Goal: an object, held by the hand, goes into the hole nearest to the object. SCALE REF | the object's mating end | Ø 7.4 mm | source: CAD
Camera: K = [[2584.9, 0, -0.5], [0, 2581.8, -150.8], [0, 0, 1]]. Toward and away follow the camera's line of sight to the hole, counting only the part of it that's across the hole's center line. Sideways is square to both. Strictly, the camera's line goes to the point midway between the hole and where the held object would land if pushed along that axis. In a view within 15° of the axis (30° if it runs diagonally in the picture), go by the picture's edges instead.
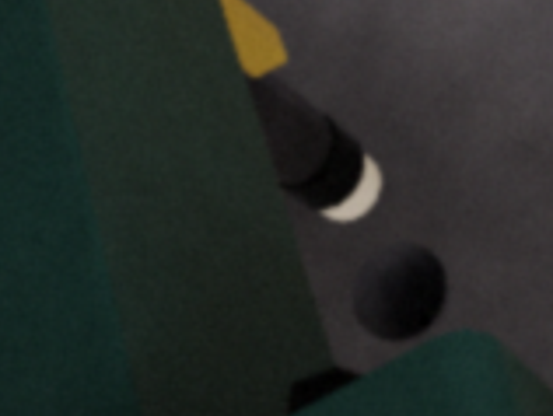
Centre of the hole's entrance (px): (398, 291)
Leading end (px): (351, 190)
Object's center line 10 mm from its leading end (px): (298, 148)
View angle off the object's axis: 34°
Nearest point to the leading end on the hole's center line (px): (348, 255)
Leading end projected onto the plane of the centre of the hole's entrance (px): (401, 227)
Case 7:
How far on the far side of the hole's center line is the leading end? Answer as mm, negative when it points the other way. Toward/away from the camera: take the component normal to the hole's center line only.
+4
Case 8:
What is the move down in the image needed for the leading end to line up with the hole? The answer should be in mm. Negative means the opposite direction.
+5
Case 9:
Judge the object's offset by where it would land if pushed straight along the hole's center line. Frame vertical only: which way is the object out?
Toward the top
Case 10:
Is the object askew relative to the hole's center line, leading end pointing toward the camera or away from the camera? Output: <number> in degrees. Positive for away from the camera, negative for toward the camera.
-1
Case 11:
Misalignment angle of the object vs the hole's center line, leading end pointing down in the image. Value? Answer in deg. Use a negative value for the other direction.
+1
